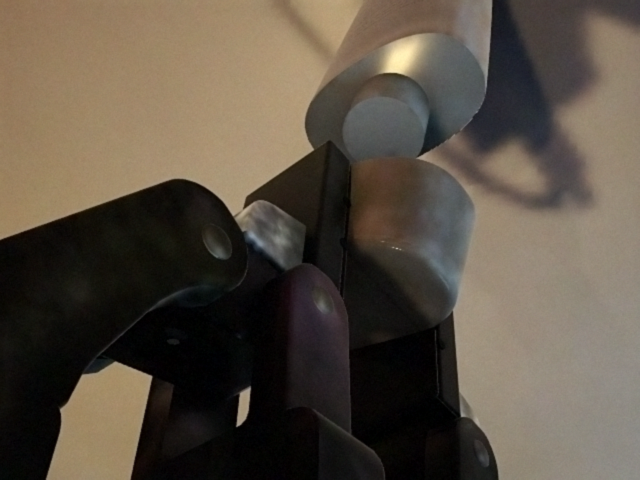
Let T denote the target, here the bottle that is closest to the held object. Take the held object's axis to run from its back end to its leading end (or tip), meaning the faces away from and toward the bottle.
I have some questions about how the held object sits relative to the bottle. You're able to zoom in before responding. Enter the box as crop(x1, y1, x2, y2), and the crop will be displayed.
crop(240, 40, 560, 360)
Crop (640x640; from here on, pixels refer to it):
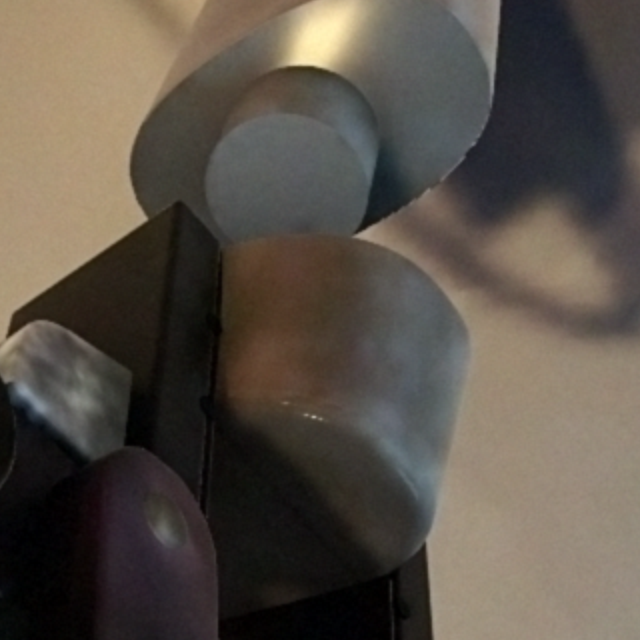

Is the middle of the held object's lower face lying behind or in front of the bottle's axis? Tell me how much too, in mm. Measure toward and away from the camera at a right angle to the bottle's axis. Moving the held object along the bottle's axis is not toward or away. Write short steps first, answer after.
Leading end at (250, 367), bottle at (285, 190)
Gap along the axis ≈ 25.3 mm
Pushed straight on, it lands at (285, 245)
Its miss has a component of 52.5 px away from the viewer
Scale that way ≈ 8.02 px/mm
Offset = 52.5 / 8.02 = 6.5 mm
=> 6.5 mm behind

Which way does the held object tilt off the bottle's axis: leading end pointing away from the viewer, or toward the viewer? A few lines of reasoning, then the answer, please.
If it were straight, the held object would be seen about 34° from end-on
It's seen about 48° from end-on
Its back end leans 48 - 34 = 14° away from the viewer, so its leading end points toward the viewer
=> toward
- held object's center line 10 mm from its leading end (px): (224, 441)
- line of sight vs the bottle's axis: 27°
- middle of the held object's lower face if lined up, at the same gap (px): (250, 308)
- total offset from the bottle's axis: 6.8 mm
